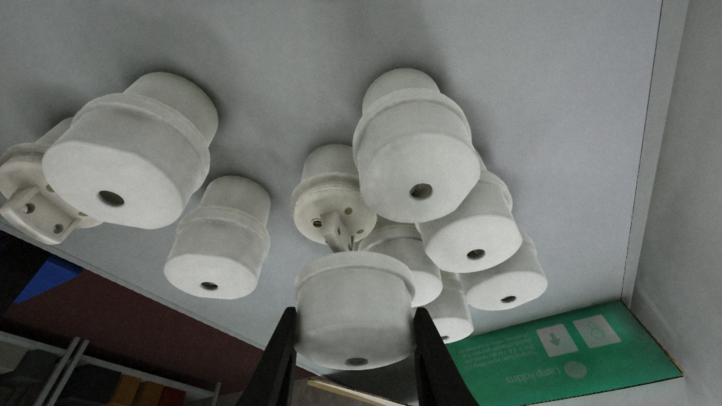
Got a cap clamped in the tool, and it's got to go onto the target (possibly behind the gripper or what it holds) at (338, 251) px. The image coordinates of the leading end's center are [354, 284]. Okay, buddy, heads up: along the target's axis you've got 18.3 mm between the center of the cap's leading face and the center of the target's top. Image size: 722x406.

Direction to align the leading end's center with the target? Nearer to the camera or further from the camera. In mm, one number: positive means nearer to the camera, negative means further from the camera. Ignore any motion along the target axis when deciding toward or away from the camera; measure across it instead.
-1.1
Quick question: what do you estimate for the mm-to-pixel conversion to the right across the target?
2.1
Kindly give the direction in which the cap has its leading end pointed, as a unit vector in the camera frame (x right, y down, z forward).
[-0.03, -0.72, 0.69]
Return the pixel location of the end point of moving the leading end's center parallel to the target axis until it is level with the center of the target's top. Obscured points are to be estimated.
[354, 249]
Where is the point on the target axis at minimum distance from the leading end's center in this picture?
[337, 286]
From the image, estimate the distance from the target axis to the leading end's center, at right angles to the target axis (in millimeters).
7.4 mm
